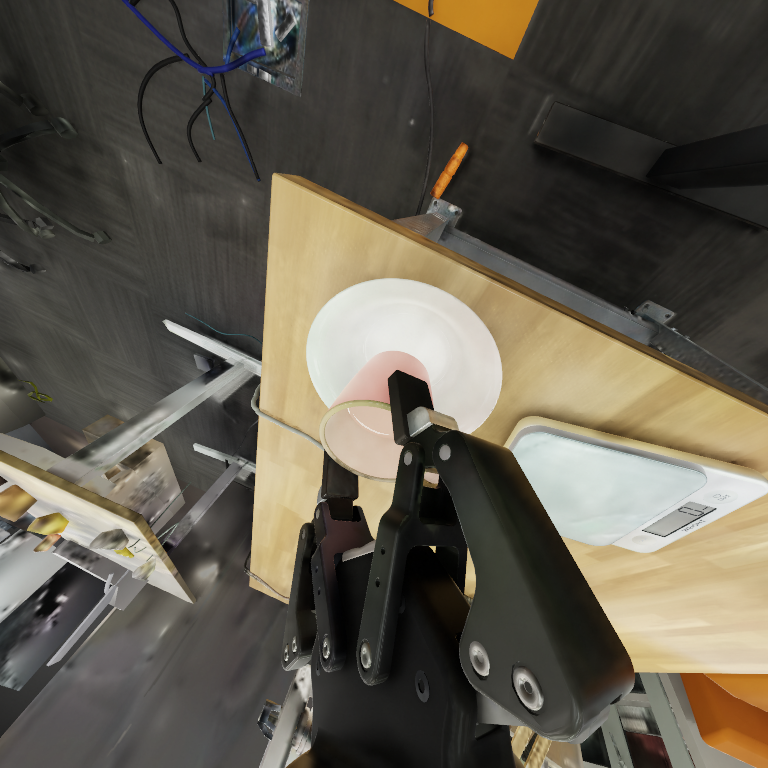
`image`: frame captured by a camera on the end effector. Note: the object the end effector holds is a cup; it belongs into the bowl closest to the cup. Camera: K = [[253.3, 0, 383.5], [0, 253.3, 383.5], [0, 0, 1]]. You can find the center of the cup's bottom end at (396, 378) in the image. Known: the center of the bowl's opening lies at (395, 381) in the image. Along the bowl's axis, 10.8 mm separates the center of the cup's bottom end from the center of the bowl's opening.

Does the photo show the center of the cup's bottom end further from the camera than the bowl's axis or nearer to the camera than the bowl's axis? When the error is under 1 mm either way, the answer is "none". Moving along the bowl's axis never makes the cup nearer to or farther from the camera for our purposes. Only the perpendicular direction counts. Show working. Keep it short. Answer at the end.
Leading end at (396, 378), bowl at (395, 381)
Gap along the axis ≈ 10.8 mm
Pushed straight in, it lands at (399, 370)
Its miss has a component of 11.5 px nearer to the camera
Scale that way ≈ 1.01 px/mm
Offset = 11.5 / 1.01 = 11.4 mm
Final answer: Nearer

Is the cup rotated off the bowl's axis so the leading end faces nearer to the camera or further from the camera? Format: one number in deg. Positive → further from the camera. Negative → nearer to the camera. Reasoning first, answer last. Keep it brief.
If it were straight, the cup would be seen about 37° from end-on
It's seen about 37° from end-on
Its back end leans 37 - 37 = 0°
Final answer: 0

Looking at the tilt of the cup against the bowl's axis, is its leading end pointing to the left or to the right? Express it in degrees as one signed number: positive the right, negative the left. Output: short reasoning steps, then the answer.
Leading end at (396, 378)
50 mm back along its center line: (381, 426)
If it were straight, that would be at (377, 424)
The difference has a component of 4.5 px to the right
At about 1.67 px/mm, that's 4.5 / 1.67 = 2.7 mm
Its back end leans asin(2.7 / 50) = 3° that way, so its leading end points to the left
Final answer: -3

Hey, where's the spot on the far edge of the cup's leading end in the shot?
(387, 401)

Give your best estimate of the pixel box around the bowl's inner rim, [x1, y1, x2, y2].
[309, 283, 498, 446]

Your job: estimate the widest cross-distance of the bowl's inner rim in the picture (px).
194

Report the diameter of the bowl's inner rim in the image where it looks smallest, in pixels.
157

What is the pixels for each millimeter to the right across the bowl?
1.2

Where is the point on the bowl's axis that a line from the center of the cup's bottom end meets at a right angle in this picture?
(392, 389)
